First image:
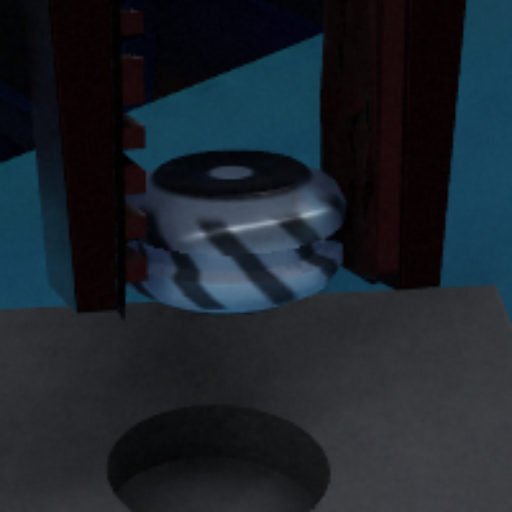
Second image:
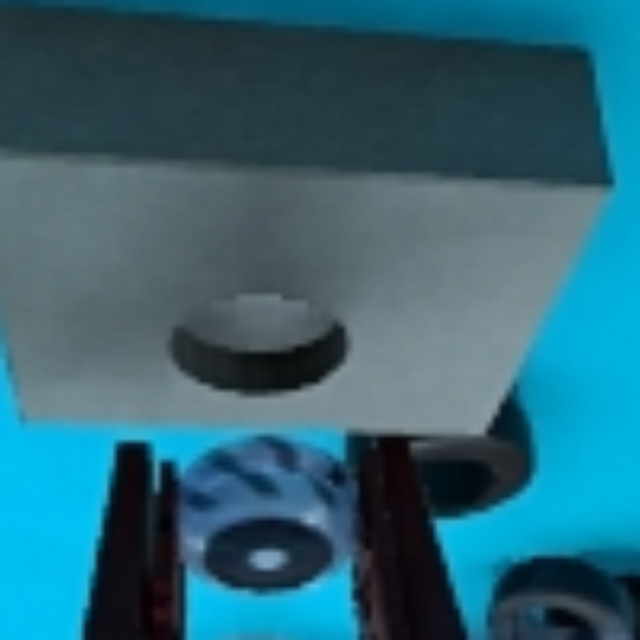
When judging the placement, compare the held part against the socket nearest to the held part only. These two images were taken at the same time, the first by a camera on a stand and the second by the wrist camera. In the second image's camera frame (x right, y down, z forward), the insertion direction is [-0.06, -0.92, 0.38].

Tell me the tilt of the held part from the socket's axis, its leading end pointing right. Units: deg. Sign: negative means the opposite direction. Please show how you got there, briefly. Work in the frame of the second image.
Leading end at (264, 479)
10 mm back along its center line: (267, 545)
If it were straight, that would be at (266, 553)
The difference has a component of 1.2 px right
At about 8.35 px/mm, that's 1.2 / 8.35 = 0.1 mm
Its back end leans asin(0.1 / 10) = 1° that way, so its leading end points left
Final answer: -1
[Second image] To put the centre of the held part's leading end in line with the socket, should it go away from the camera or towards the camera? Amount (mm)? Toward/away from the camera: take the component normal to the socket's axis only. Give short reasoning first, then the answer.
The second image: leading end at (264, 479), socket at (259, 349)
The first image: leading end at (226, 289), socket at (217, 468)
Let g be the gap along the axis, d the offset away from the second image's camera, and s the offset to the right in the second image
s ≈ 0.1 mm
In the second image it looks 16.0 mm out along the axis: 0.84 g + 0.54 d = 16.0
In the first image it looks 18.0 mm out along the axis: 0.8 g - 0.58 d + 0.14 s = 18.0
Solving: g = 20.7 mm, d = -2.5 mm
Final answer: Away, 2.5 mm
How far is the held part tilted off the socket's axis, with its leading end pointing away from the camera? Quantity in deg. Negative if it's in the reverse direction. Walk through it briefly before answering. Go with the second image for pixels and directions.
If it were straight, the held part would be seen about 64° from end-on
It's seen about 52° from end-on
Its back end leans 64 - 52 = 12° towards the camera, so its leading end points away from the camera
Final answer: 12
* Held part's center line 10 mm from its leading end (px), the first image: (230, 191)
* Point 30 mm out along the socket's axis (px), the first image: (236, 218)
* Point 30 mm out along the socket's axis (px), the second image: (265, 557)
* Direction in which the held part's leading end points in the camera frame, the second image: [-0.08, -0.82, 0.56]
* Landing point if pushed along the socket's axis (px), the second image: (260, 338)
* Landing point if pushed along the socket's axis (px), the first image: (214, 454)
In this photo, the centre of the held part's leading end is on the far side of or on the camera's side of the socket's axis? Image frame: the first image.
Far side
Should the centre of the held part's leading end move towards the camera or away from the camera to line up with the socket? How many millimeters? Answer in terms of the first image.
Towards, 2.5 mm
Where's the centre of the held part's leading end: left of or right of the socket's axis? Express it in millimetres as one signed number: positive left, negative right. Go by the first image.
0.5
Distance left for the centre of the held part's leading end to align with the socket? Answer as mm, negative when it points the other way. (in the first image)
-0.5
